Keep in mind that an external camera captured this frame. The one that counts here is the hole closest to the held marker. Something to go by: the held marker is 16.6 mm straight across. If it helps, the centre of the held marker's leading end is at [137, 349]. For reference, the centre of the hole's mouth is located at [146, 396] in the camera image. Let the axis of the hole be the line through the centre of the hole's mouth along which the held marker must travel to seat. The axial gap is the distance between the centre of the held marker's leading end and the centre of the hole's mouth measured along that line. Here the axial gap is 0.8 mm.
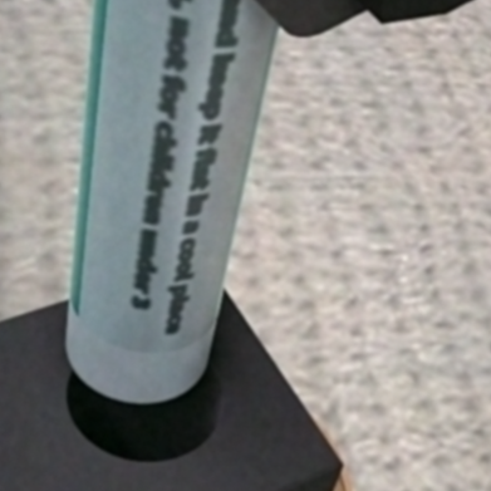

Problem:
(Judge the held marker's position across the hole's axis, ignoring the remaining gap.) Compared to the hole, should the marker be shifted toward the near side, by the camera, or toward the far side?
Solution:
Toward the near side, 6 mm.

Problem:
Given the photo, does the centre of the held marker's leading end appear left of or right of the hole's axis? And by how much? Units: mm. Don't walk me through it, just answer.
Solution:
2 mm left

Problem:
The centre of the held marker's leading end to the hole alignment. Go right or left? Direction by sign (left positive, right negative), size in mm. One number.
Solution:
-2

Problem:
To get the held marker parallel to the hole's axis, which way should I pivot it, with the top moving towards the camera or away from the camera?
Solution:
towards

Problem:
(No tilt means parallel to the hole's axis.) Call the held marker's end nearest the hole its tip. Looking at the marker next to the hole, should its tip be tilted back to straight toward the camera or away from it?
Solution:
Its tip should be tilted back away from the camera.

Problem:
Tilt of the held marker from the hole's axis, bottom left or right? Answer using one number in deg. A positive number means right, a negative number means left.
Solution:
-1

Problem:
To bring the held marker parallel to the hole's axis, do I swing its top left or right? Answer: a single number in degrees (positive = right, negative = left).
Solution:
-1

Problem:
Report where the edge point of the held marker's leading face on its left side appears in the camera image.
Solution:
[66, 339]

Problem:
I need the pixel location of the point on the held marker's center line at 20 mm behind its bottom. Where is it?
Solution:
[155, 234]

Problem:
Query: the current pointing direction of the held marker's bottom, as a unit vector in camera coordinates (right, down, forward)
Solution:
[-0.28, 0.59, 0.76]

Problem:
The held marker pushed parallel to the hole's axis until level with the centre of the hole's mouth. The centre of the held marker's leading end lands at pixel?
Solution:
[137, 353]

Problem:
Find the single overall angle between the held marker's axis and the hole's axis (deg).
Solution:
3
